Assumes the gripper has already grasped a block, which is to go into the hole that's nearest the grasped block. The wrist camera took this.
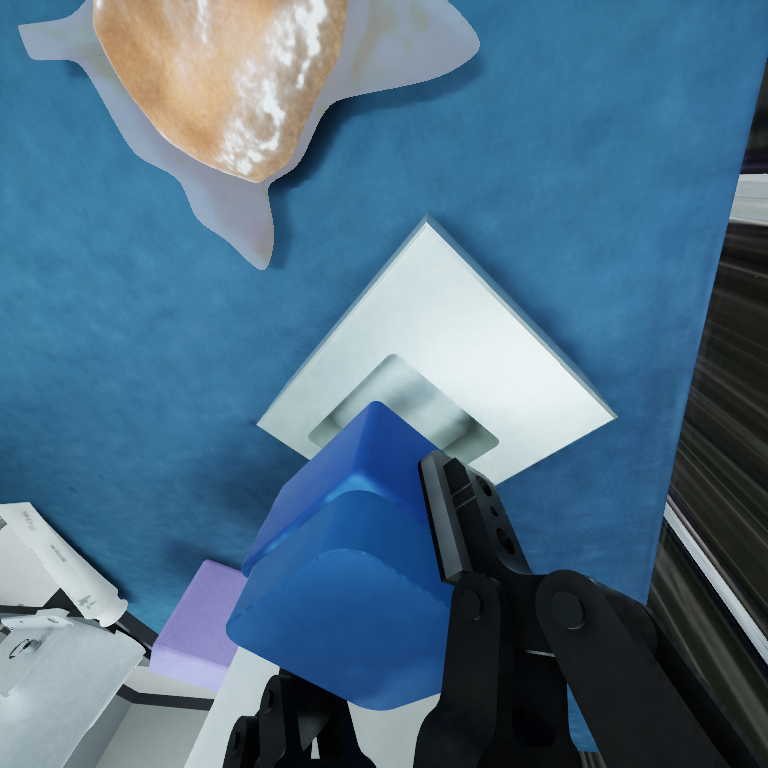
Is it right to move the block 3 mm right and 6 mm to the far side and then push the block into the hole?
Not yet. That move goes the wrong way. Swing the block's tail end 5° to the far side, pivoting on its leading end. Shift the block 3 mm right and 6 mm to the near side. Then slide it straight in.
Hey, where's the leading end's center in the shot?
(384, 492)
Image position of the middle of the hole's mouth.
(399, 439)
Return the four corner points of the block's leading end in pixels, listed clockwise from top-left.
(278, 489), (375, 396), (498, 496), (390, 563)
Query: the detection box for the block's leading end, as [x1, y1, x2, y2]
[278, 396, 498, 563]
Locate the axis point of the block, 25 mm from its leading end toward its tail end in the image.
(376, 547)
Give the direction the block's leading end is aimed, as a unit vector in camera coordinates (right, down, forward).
[0.10, -0.46, 0.88]
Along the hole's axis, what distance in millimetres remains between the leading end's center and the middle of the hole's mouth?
28 mm
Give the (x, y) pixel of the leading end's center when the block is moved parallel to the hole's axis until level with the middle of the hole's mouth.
(391, 447)
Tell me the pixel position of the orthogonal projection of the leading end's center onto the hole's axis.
(393, 485)
